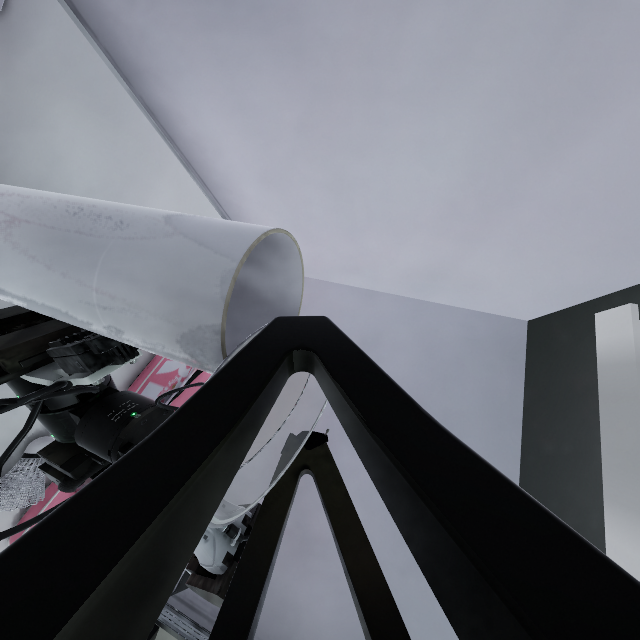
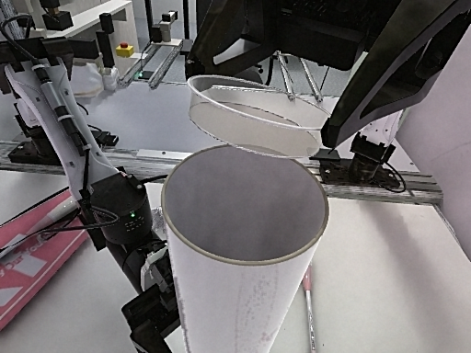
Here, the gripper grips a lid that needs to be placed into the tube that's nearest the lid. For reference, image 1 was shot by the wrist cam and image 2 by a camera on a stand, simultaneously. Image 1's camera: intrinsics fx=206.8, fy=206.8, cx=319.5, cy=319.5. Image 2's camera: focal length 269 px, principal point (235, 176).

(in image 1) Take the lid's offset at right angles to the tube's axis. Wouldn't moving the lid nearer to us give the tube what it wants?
No
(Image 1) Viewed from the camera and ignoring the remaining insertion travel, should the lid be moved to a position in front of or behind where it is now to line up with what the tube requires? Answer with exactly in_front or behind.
behind
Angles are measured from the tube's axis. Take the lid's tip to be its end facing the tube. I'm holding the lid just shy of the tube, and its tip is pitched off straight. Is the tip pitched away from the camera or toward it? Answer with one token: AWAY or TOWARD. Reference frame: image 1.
AWAY
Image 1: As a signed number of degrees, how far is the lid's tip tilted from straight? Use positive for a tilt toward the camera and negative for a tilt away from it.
-10°
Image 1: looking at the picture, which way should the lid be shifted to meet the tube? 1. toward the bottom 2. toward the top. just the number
2
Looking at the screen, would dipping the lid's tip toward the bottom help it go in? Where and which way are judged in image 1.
Yes
